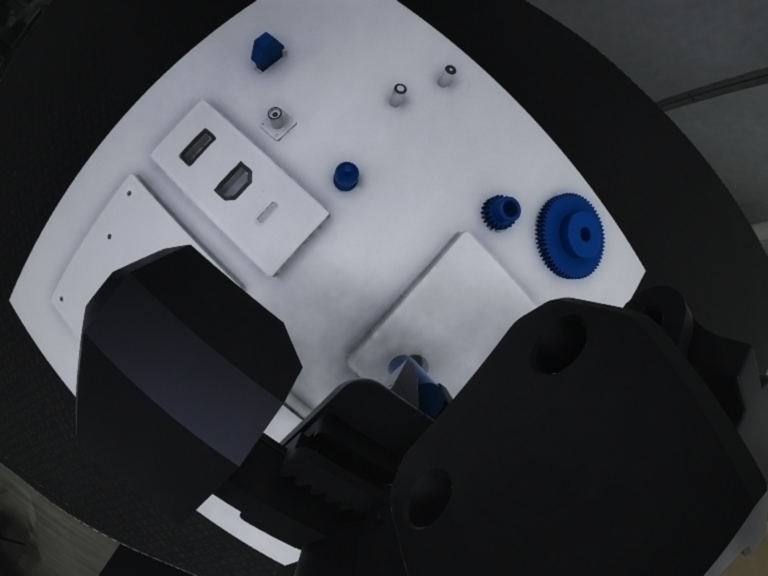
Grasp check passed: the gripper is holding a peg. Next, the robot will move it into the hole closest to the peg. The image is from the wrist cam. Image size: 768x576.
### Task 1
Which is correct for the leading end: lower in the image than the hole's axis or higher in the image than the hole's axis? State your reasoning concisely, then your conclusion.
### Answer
Leading end at x=402, y=369, hole at x=414, y=368
Gap along the axis ≈ 11.5 mm
Pushed straight in, it lands at x=398, y=363
Its miss has a component of 5.7 px toward the top of the picture
Scale that way ≈ 1.66 px/mm
Offset = 5.7 / 1.66 = 3.4 mm
Answer: Higher
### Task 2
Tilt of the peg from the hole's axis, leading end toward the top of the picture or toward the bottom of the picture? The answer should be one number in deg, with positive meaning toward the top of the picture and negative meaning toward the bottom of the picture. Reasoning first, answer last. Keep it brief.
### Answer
Leading end at x=402, y=369
30 mm back along its center line: x=415, y=386
If it were straight, that would be at x=416, y=385
The difference has a component of 1.0 px toward the bottom of the picture
At about 2.04 px/mm, that's 1.0 / 2.04 = 0.5 mm
Its back end leans asin(0.5 / 30) = 1° that way, so its leading end points toward the top of the picture
Answer: 1
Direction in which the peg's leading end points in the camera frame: [-0.15, -0.05, 0.99]
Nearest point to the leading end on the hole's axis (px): x=419, y=373
